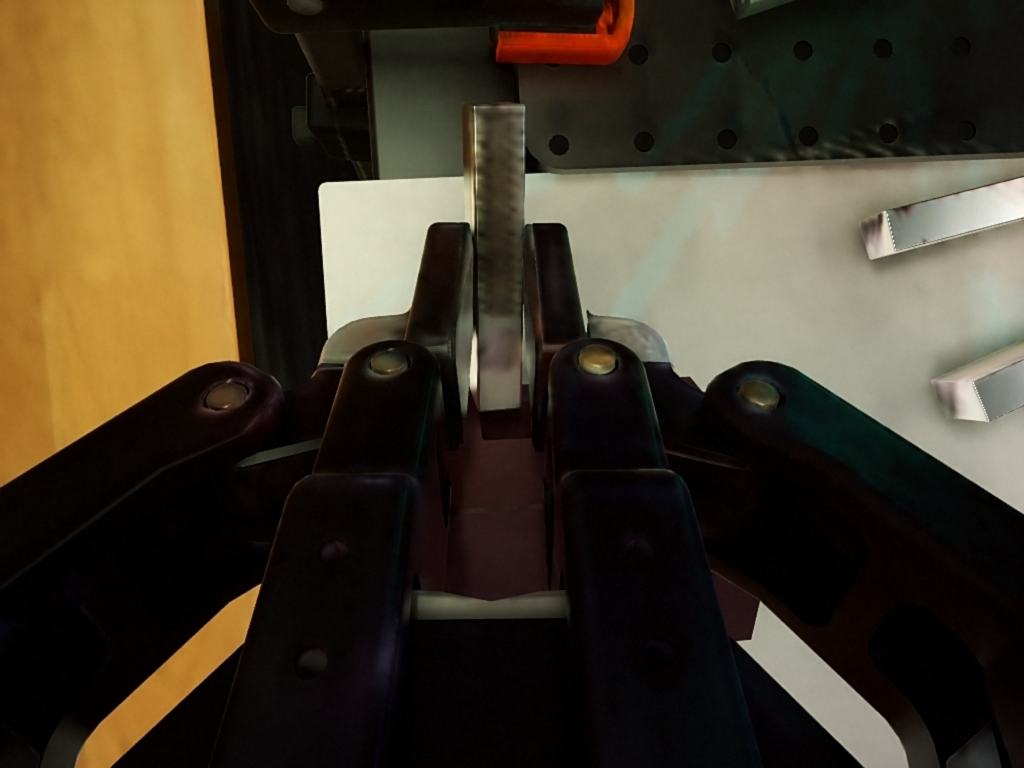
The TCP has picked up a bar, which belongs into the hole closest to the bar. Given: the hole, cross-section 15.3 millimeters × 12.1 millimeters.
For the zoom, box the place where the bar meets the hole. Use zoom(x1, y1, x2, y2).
zoom(400, 160, 710, 470)
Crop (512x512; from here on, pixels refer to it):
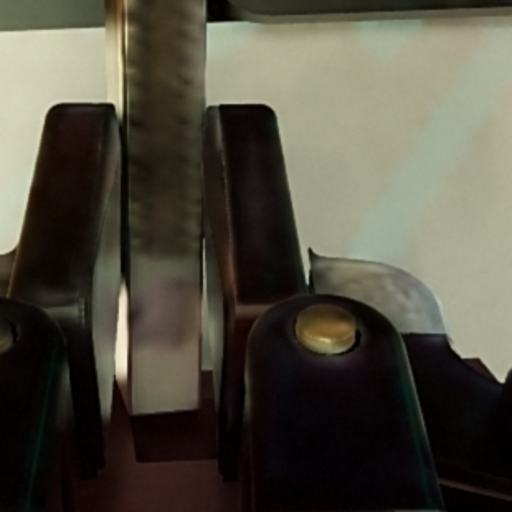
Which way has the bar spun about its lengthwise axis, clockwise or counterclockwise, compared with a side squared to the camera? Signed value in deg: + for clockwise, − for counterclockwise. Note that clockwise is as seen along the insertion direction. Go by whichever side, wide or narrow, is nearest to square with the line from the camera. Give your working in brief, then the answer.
Across its leading end, its midline runs from [121, 399] to [192, 392]
Square to the camera, that would run from [121, 396] to [193, 395]
So it's rolled about 10° counterclockwise
Answer: -10
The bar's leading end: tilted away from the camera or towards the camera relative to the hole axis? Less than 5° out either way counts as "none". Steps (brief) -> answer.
If it were straight, the bar would be seen about 62° from end-on
It's seen about 62° from end-on
Its tail end leans 62 - 62 = 0°
Answer: none
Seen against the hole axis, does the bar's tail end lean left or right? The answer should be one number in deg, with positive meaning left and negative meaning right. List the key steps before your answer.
Leading end at [157, 396]
30 mm back along its center line: [154, 164]
If it were straight, that would be at [155, 164]
The difference has a component of 0.2 px left
At about 8.72 px/mm, that's 0.2 / 8.72 = 0.0 mm
Its tail end leans asin(0.0 / 30) = 0° that way
Answer: 0
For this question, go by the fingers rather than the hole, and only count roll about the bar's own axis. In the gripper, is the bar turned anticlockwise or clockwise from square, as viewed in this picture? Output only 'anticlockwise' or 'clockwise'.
anticlockwise
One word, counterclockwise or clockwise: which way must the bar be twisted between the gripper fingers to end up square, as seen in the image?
clockwise
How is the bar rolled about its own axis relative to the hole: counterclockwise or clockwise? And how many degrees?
Counterclockwise, 5°
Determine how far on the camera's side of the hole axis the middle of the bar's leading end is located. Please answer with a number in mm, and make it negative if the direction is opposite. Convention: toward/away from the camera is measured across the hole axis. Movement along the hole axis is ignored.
-6.1
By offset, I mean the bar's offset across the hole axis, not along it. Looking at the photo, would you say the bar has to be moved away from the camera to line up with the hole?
No
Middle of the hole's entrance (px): [181, 428]
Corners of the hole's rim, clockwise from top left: [127, 402], [221, 397], [240, 458], [136, 463]
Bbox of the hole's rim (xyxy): [127, 397, 240, 463]
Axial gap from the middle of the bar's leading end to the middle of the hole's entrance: 1.4 mm
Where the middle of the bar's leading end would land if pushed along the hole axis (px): [157, 405]
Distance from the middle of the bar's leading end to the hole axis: 6.8 mm
